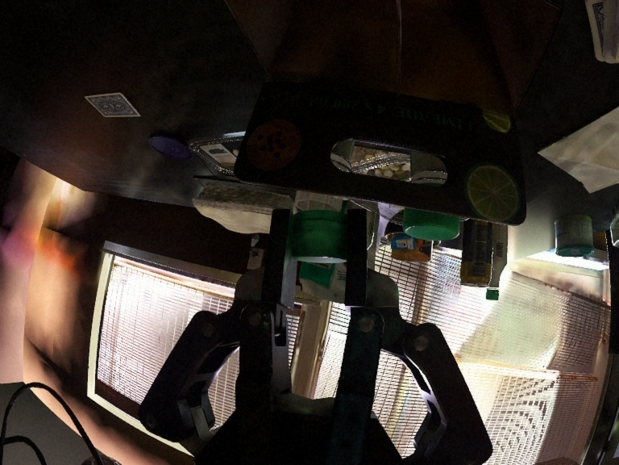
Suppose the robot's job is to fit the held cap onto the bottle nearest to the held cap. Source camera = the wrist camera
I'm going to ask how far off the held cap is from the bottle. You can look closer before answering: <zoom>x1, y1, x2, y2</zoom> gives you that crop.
<zoom>250, 170, 370, 290</zoom>
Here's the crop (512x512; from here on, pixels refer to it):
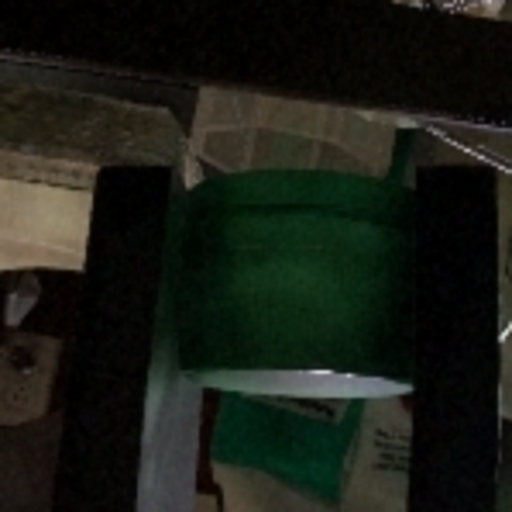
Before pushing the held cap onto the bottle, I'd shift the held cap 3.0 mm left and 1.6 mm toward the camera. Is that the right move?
Not yet. Swing the held cap's rear end 8 degrees left, pivoting on its leading end. Then make that move, and slide it straight on.
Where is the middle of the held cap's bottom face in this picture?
(308, 203)
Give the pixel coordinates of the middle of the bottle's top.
(286, 160)
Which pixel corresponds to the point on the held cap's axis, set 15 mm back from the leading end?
(301, 352)
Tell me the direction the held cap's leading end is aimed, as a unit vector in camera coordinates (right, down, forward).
[0.05, -0.98, 0.21]
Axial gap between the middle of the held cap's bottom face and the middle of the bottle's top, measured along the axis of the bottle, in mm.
3.5 mm
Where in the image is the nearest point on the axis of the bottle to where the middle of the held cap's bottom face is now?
(279, 193)
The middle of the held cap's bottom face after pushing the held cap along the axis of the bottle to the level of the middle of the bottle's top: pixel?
(314, 171)
